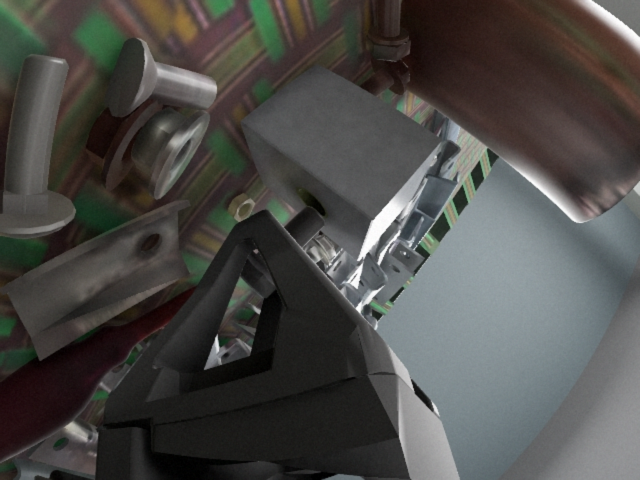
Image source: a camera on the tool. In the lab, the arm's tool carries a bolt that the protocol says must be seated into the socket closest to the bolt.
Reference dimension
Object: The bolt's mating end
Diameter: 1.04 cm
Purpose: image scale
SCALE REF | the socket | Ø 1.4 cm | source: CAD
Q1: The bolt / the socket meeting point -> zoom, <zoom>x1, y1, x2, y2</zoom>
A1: <zoom>230, 160, 380, 310</zoom>
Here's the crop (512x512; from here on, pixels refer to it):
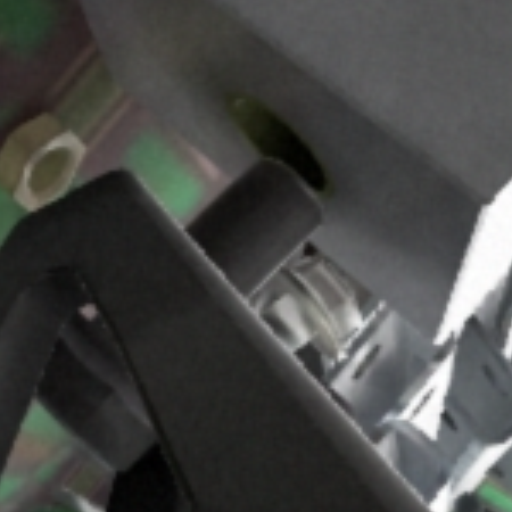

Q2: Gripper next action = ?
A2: Swing the bolt's rear end 4 degrees toward the camera, pivoting on its leading end. Move the bolt 4 mm left. Then guide it straight in.
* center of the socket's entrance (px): (279, 146)
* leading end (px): (296, 185)
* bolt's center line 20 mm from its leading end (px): (166, 312)
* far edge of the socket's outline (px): (267, 159)
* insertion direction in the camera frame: [0.66, -0.71, 0.24]
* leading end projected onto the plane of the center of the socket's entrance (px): (308, 173)
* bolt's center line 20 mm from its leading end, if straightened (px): (171, 316)
